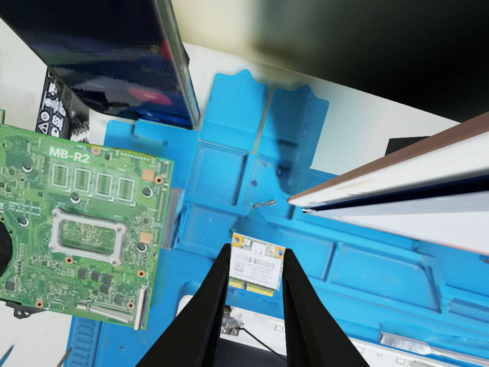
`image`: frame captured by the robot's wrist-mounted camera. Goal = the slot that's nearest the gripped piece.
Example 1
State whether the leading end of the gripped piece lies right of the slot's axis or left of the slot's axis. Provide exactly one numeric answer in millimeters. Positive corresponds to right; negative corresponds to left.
-1
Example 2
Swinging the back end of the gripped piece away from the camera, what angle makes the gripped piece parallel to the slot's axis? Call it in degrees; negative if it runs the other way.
5
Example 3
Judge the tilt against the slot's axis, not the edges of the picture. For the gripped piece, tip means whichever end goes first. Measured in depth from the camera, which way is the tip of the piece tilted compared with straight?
Away from the camera
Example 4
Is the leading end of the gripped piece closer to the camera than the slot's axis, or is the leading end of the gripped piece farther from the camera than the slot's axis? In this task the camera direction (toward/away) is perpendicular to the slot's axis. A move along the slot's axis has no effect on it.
Farther
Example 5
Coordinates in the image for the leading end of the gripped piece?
[254, 263]
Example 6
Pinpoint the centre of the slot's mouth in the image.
[256, 242]
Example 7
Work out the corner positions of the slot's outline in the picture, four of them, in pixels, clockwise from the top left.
[188, 202], [336, 242], [324, 281], [179, 242]
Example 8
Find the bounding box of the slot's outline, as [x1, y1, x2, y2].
[179, 202, 336, 281]
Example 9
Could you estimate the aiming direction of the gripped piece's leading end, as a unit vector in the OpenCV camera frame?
[0.05, 0.02, 1.00]
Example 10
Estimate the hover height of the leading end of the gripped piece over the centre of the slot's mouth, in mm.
27
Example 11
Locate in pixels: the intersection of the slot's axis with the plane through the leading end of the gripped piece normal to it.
[256, 260]
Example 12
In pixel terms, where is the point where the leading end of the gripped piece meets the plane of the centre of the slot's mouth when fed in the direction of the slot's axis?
[254, 244]
